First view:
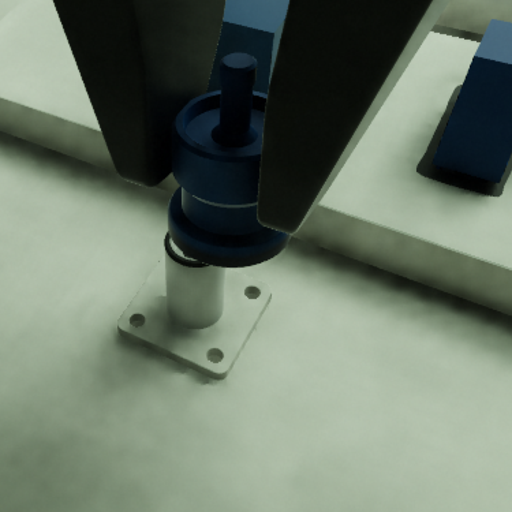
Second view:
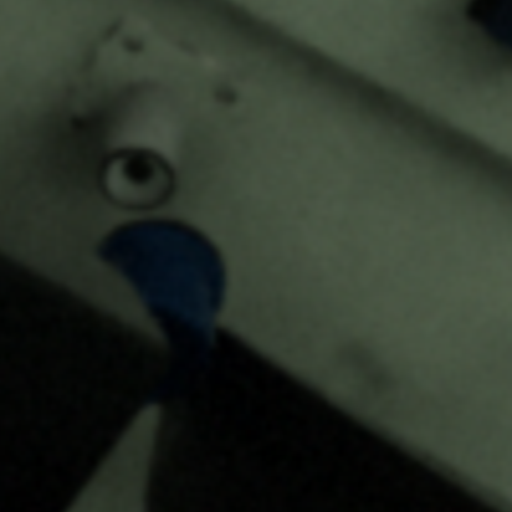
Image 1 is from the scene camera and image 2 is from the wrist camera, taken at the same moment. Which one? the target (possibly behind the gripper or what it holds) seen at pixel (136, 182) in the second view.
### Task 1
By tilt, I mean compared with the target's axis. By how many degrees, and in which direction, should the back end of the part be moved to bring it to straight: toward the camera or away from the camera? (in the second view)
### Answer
6°, away from the camera
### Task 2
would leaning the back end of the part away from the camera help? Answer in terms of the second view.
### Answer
yes
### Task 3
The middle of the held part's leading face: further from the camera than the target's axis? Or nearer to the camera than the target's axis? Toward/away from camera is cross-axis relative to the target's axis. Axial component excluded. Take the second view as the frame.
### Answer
Further
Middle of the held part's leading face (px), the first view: x=228, y=227
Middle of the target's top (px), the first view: x=196, y=240
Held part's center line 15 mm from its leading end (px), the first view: x=235, y=121
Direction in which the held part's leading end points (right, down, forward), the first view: [0.10, 0.73, 0.67]
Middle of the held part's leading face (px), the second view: x=158, y=273
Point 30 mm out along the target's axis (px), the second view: x=98, y=363
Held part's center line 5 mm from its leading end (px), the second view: x=153, y=298
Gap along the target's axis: 9 mm
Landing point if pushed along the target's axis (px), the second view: x=166, y=225
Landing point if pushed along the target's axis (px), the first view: x=225, y=272
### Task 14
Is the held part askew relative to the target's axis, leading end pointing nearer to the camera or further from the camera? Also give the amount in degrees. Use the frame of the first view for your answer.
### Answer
6° nearer
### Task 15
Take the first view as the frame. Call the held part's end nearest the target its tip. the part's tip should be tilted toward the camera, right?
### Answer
no
